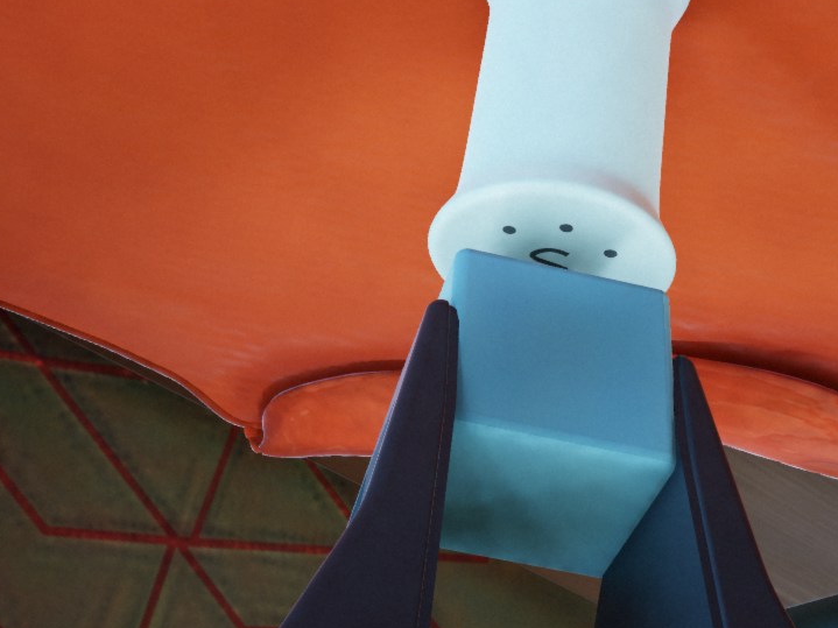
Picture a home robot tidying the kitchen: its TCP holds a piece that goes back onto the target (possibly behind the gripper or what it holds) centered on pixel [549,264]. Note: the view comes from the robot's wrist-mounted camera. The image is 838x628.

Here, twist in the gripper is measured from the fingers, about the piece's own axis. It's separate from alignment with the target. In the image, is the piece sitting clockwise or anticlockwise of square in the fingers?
anticlockwise
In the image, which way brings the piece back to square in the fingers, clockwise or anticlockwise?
clockwise
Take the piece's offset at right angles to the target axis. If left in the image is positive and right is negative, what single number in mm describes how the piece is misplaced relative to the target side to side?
+0.6 mm
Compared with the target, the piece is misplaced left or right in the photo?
Left
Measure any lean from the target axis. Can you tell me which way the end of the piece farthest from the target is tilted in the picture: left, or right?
Right
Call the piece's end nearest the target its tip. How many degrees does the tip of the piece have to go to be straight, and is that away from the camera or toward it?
7.4°, toward the camera
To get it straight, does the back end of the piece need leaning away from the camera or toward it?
Away from the camera
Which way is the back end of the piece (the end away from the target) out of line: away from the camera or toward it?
Toward it
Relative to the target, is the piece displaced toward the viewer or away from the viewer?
Toward the viewer
